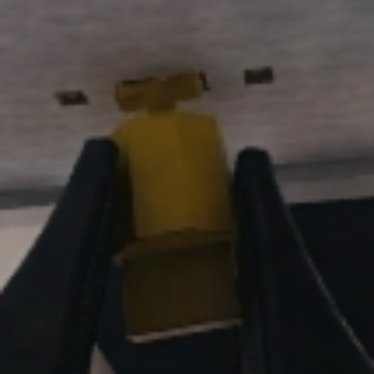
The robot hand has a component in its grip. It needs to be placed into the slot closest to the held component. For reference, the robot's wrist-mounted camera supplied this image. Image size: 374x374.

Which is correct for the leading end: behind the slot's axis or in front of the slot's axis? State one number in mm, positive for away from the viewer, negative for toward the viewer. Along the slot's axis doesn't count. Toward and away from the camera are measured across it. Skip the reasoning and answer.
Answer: -6
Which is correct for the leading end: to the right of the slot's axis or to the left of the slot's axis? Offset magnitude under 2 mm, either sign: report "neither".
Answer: neither
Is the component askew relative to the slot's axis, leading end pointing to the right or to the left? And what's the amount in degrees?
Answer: left, 6°
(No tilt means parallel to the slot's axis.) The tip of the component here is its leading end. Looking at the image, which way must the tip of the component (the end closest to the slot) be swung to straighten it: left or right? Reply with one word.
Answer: right
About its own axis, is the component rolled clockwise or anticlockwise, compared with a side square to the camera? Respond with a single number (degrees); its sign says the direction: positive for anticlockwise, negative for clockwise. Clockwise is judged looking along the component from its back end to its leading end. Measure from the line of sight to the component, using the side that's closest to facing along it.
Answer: 11
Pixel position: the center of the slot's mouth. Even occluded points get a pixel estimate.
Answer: (162, 87)
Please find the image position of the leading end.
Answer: (158, 83)
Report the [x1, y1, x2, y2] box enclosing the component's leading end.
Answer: [112, 67, 202, 99]
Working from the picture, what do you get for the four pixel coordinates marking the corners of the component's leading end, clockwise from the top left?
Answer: (112, 85), (197, 67), (202, 81), (121, 99)
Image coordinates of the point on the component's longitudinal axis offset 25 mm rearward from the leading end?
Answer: (170, 187)
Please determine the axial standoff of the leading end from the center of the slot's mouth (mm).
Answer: 2 mm
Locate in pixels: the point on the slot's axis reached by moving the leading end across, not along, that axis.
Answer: (162, 95)
